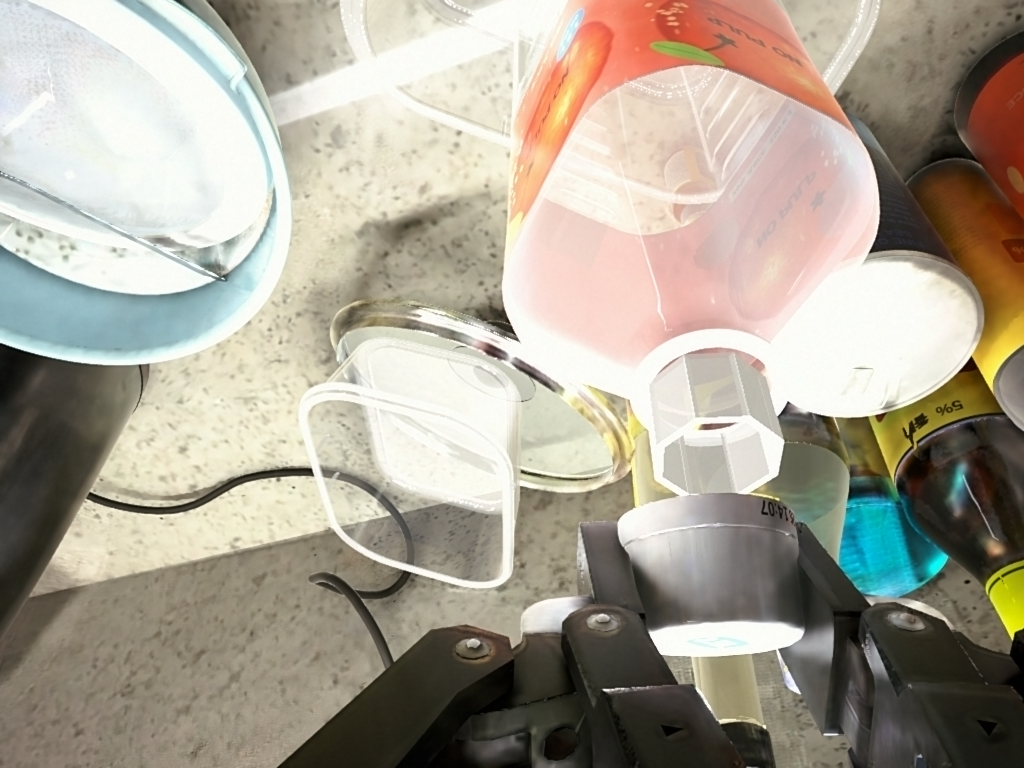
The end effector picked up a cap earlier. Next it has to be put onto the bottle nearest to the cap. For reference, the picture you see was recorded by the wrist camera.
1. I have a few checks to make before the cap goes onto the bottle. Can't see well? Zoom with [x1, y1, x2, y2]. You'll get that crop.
[590, 340, 930, 680]
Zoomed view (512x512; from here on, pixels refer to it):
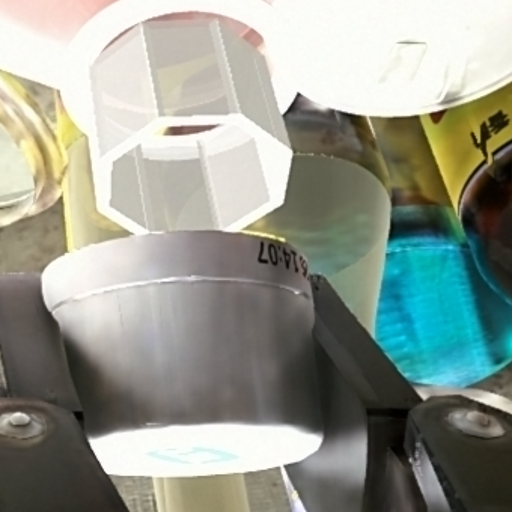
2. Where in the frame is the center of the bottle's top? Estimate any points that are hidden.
[192, 181]
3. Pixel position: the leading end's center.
[171, 270]
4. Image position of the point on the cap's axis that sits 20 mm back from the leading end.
[190, 439]
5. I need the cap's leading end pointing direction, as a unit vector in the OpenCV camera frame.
[-0.01, -0.90, 0.43]
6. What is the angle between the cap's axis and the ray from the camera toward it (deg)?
74 deg
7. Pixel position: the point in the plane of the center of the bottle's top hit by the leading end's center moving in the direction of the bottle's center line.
[157, 186]
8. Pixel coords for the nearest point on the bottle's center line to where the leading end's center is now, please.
[209, 265]
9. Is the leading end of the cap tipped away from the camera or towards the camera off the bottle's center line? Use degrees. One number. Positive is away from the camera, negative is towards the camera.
-21
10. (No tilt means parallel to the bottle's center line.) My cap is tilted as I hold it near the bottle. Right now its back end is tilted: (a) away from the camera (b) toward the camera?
a
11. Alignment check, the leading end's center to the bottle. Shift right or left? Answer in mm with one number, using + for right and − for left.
+4.4
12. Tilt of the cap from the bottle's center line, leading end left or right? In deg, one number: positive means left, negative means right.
-4
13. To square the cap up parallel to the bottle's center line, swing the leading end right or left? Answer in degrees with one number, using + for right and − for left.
-4
